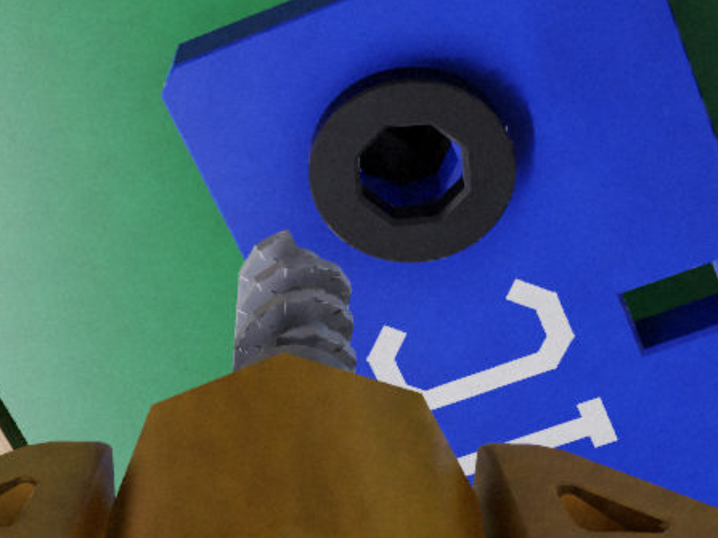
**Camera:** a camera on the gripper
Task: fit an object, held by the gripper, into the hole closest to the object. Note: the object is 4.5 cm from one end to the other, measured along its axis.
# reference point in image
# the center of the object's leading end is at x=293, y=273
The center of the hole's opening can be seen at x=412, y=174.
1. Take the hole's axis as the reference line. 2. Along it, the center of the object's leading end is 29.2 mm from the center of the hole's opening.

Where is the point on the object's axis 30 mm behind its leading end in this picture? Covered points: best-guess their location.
x=293, y=518
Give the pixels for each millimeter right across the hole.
8.7
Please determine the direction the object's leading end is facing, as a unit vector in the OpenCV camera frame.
[0.00, -0.35, 0.94]
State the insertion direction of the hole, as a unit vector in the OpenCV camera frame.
[0.01, -0.34, 0.94]
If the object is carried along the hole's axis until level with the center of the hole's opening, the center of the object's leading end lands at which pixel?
x=298, y=129
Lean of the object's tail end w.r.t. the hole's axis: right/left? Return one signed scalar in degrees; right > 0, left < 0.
1
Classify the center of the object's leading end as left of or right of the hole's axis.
left
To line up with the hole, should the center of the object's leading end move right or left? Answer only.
right
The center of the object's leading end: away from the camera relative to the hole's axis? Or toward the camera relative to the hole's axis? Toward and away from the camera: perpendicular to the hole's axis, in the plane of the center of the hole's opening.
toward
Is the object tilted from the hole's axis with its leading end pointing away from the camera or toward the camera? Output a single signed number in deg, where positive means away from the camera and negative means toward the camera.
-1
